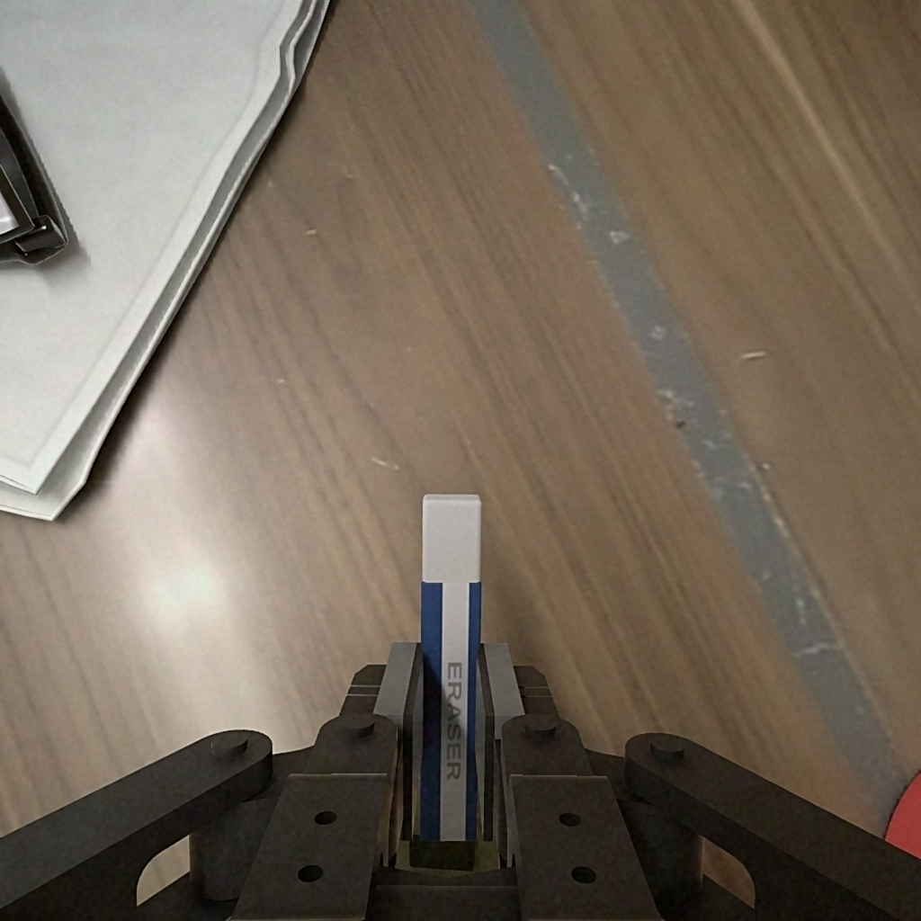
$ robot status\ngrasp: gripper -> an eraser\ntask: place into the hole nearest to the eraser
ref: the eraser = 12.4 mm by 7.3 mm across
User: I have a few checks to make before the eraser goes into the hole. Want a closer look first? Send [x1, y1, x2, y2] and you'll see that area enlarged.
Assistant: [350, 580, 660, 890]
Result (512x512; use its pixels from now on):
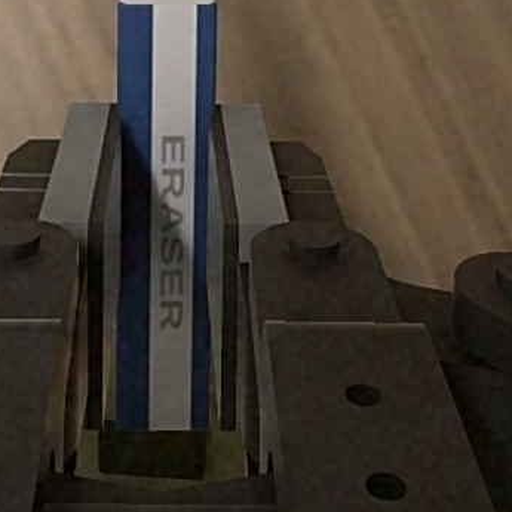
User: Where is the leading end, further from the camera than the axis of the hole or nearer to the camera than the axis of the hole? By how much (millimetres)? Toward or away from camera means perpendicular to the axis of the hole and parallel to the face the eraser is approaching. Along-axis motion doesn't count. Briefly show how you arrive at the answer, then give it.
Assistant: Leading end at (162, 414), hole at (156, 449)
Gap along the axis ≈ 3.8 mm
Pushed straight in, it lands at (158, 440)
Its miss has a component of 9.5 px further from the camera
Scale that way ≈ 5.1 px/mm
Offset = 9.5 / 5.1 = 1.9 mm
=> 1.9 mm further
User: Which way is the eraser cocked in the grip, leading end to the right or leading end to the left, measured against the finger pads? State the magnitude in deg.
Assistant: 0°
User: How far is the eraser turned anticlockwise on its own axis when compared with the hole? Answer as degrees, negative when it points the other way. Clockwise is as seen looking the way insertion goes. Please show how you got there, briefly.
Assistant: Across its leading end, its midline runs from (115, 414) to (208, 413)
Matched to the hole, that would run from (115, 415) to (208, 412)
So it's rolled about 2° clockwise
=> -2
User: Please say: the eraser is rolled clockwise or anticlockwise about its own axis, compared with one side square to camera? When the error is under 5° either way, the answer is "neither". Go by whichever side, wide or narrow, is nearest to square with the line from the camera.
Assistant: neither
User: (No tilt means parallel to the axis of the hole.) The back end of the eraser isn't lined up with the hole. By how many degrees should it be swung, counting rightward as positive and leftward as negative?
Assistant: +7°
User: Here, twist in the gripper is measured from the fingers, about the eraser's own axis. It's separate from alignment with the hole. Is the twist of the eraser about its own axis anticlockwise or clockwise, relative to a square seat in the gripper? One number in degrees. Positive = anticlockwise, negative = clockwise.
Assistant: +1
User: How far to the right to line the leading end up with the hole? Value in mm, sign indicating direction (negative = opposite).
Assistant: -0.1
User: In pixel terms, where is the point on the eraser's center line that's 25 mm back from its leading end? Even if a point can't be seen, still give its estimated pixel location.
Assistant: (164, 238)
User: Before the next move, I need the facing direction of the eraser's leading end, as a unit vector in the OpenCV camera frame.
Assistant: [-0.01, 0.99, 0.14]
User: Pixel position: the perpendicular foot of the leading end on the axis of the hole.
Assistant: (160, 423)
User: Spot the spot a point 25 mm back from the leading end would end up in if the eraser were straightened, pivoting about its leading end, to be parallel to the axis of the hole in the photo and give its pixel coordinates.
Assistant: (186, 239)
